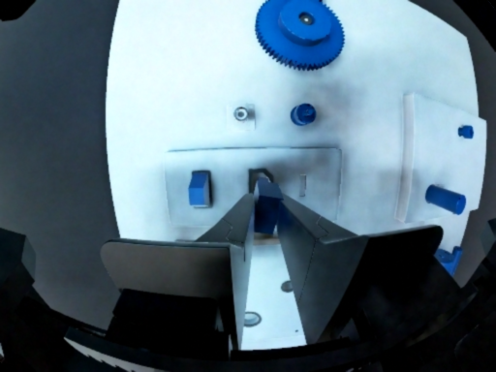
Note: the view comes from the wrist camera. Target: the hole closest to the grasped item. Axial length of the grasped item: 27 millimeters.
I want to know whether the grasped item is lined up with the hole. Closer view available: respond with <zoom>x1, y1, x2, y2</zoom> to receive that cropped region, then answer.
<zoom>230, 140, 330, 240</zoom>
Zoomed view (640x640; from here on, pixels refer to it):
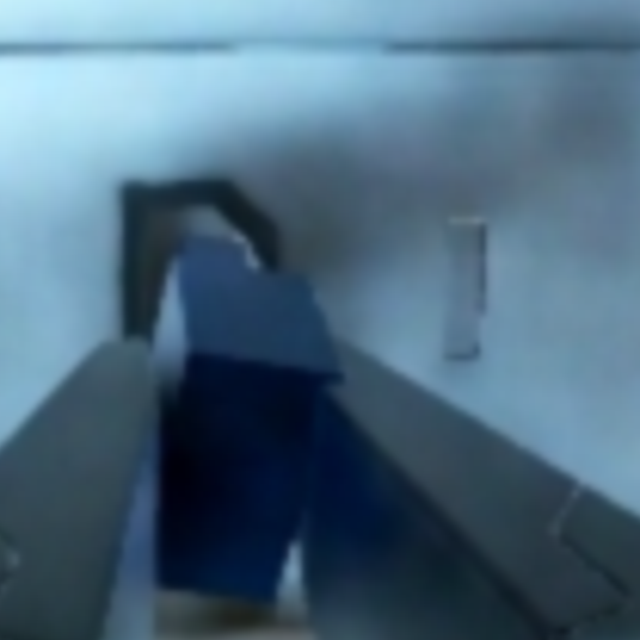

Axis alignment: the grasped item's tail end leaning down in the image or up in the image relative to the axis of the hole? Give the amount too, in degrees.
down, 13 deg
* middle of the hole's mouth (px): (200, 301)
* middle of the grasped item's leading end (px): (204, 320)
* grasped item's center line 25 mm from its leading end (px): (231, 472)
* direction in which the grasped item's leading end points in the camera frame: [-0.03, -0.44, 0.90]
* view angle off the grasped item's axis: 28 deg
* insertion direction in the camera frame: [-0.03, -0.22, 0.98]

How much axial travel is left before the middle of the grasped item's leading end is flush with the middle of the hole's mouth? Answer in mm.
Hard to tell from nearly end-on: probably 1 to 15 mm. A look from the side would help.
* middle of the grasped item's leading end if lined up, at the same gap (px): (208, 323)
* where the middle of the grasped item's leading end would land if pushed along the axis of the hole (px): (195, 298)
